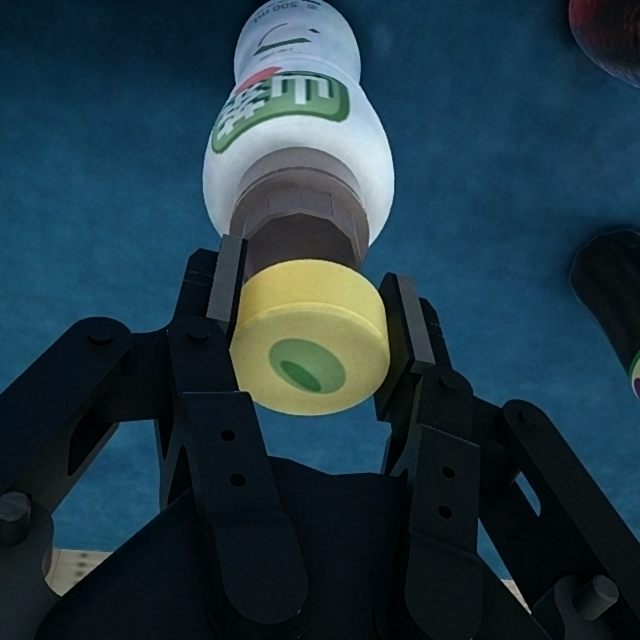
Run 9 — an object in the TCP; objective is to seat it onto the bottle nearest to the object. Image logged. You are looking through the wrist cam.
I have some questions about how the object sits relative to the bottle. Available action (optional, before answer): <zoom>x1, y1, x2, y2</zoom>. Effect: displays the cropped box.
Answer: <zoom>120, 90, 440, 410</zoom>
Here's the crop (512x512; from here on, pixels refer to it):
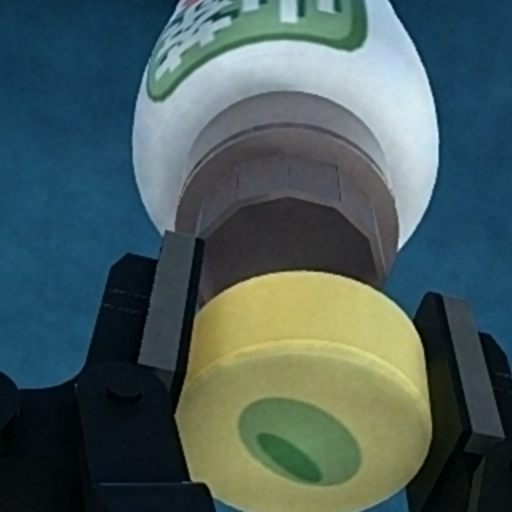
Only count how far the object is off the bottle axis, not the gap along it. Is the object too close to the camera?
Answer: No.
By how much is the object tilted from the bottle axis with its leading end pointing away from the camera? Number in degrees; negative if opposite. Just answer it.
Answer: -8
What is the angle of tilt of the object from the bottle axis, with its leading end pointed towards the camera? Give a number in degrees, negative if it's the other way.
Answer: 8
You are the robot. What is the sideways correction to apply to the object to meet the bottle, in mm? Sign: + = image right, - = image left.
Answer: -2.2 mm
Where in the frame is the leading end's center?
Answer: (302, 362)
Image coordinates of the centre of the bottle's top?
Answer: (287, 278)
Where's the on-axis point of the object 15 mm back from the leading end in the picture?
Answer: (300, 429)
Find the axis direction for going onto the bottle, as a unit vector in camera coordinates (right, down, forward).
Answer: [-0.03, -0.59, 0.81]
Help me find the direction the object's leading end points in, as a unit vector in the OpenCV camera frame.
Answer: [0.00, -0.69, 0.72]
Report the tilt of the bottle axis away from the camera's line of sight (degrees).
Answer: 31°
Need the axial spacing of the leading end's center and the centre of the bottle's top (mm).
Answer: 16.7 mm
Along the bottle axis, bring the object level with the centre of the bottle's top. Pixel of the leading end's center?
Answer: (300, 307)
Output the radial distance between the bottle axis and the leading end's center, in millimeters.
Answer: 6.4 mm
